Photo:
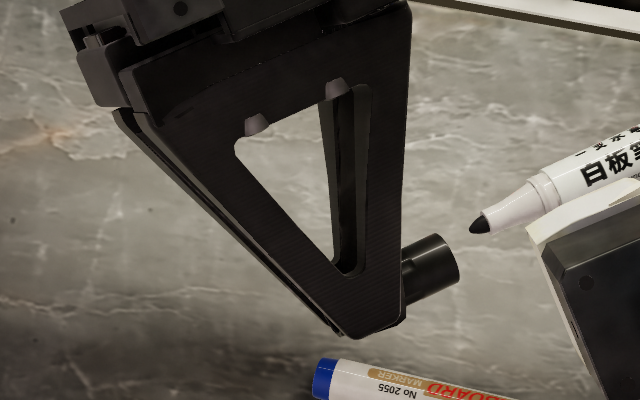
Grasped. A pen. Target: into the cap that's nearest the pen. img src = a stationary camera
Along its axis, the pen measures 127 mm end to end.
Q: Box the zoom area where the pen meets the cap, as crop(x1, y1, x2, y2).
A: crop(370, 130, 580, 340)
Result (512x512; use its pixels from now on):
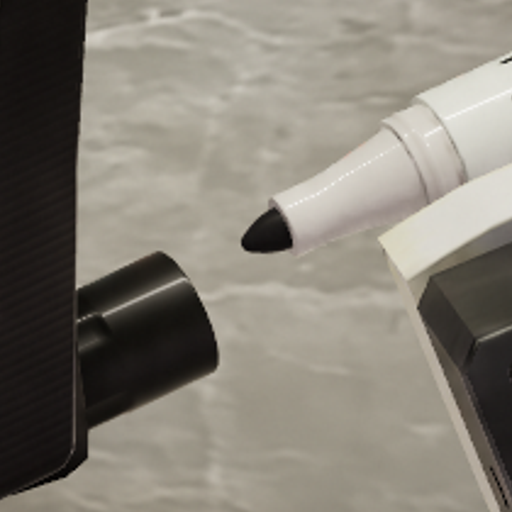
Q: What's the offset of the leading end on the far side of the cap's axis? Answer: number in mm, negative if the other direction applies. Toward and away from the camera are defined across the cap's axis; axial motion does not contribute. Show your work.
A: Leading end at [241, 246], cap at [185, 311]
Gap along the axis ≈ 8.4 mm
Pushed straight in, it lands at [172, 279]
Its miss has a component of 2.5 px nearer to the camera
Scale that way ≈ 2.73 px/mm
Offset = 2.5 / 2.73 = 0.9 mm
=> -0.9
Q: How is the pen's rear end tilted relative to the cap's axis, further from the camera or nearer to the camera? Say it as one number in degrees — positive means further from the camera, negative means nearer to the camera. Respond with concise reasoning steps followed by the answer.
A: Leading end at [241, 246]
30 mm back along its center line: [491, 132]
If it were straight, that would be at [483, 130]
The difference has a component of 7.4 px nearer to the camera
At about 3.46 px/mm, that's 7.4 / 3.46 = 2.1 mm
Its rear end leans asin(2.1 / 30) = 4° that way, so its leading end points further from the camera
=> -4
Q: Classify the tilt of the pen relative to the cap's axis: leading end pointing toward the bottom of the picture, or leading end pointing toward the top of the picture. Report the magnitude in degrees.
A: Up, 1°
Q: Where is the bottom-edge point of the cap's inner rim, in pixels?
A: [211, 364]
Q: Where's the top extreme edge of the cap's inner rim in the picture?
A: [159, 258]
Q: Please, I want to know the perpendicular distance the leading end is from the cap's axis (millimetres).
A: 3.7 mm
